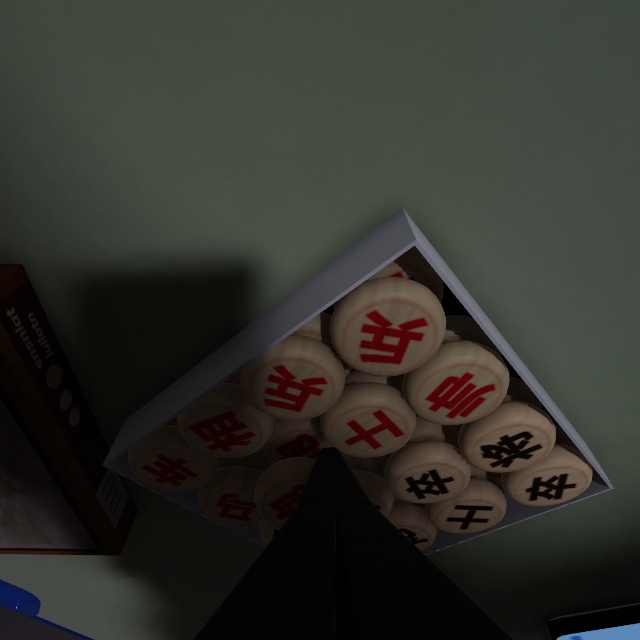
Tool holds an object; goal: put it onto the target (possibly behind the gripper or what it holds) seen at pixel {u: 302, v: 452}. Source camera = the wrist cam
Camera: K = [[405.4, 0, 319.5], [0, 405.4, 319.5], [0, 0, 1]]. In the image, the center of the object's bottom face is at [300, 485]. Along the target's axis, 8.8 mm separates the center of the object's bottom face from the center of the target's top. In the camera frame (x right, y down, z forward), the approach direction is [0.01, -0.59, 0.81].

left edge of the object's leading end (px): [258, 483]
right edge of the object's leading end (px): [340, 486]
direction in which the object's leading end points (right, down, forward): [-0.01, -0.43, 0.90]
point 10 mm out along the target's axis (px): [301, 480]
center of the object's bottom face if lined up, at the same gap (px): [301, 477]
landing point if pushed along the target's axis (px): [301, 460]

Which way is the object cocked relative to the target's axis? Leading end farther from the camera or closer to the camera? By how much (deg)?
11 degrees farther

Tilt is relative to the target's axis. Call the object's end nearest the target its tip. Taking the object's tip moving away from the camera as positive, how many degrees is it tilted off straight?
11°

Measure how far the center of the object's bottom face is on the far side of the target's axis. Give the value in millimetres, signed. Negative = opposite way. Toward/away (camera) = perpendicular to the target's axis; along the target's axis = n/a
4.2

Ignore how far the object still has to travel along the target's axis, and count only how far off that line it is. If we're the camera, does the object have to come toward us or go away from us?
toward us
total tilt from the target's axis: 11 degrees
